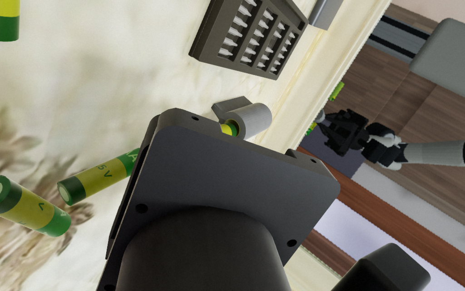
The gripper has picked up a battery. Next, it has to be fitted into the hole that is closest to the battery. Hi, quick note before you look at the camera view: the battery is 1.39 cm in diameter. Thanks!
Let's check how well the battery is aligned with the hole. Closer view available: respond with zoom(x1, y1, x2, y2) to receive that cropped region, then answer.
zoom(170, 80, 270, 180)
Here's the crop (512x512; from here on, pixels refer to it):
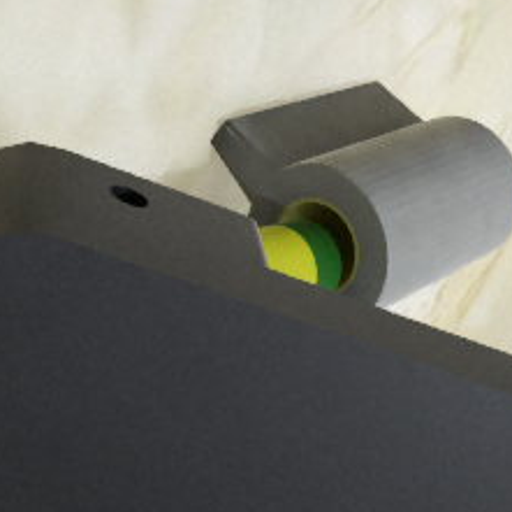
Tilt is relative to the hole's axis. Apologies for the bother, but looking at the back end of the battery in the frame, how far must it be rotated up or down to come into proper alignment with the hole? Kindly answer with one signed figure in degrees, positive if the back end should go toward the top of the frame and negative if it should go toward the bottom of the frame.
-5°
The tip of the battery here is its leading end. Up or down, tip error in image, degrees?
Down 5°
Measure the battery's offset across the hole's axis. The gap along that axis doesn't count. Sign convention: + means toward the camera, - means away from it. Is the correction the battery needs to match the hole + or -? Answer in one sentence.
The correction is +.
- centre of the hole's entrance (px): x=314, y=248
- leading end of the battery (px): x=305, y=262
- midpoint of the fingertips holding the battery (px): x=124, y=300
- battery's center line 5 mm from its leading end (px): x=287, y=267
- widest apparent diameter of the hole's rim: 95 px
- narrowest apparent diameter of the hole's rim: 77 px
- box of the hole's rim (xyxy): [275, 201, 355, 294]
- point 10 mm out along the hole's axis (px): x=279, y=263
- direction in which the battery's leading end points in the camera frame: [0.54, -0.19, 0.82]
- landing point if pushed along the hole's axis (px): x=308, y=261
